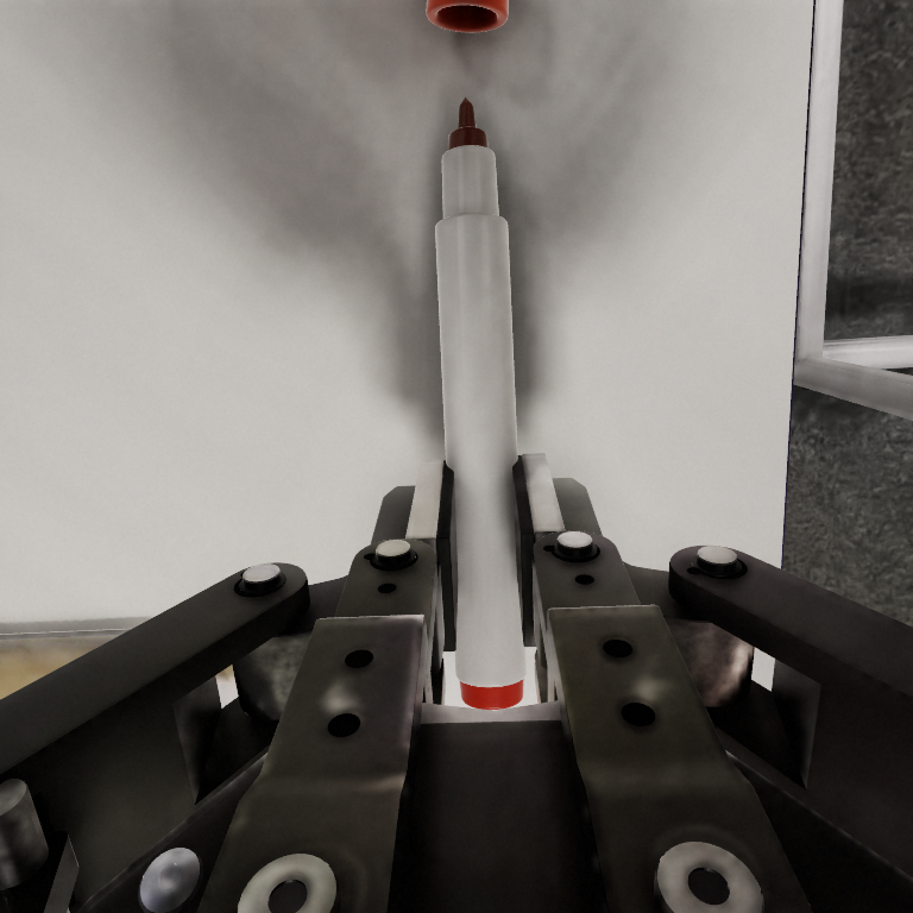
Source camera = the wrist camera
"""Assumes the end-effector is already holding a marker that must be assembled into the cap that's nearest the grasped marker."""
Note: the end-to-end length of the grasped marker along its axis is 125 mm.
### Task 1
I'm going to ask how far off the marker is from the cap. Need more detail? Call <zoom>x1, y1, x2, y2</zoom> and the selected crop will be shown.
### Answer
<zoom>330, 0, 620, 290</zoom>
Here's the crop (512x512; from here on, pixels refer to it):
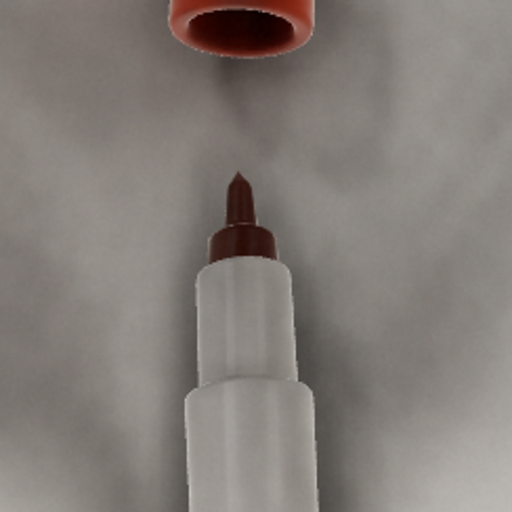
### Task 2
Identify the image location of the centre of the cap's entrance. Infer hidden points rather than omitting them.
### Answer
(240, 32)
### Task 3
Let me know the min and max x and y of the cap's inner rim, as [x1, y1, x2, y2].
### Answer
[188, 11, 293, 52]
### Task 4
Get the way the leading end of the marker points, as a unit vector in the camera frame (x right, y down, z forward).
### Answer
[-0.05, -1.00, -0.03]
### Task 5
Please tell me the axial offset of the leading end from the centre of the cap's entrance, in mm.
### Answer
14.3 mm
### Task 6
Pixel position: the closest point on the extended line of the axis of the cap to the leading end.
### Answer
(235, 171)
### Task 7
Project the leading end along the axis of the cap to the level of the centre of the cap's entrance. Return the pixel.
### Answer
(244, 31)
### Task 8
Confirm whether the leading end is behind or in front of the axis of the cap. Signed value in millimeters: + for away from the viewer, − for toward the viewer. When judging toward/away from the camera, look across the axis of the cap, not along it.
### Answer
-0.5
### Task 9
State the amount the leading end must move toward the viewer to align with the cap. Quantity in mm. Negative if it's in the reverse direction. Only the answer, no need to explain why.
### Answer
-0.5
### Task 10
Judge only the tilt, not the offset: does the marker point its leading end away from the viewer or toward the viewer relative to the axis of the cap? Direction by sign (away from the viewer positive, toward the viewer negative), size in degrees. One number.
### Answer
13
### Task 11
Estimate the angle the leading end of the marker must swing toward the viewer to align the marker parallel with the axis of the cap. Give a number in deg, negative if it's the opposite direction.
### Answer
13
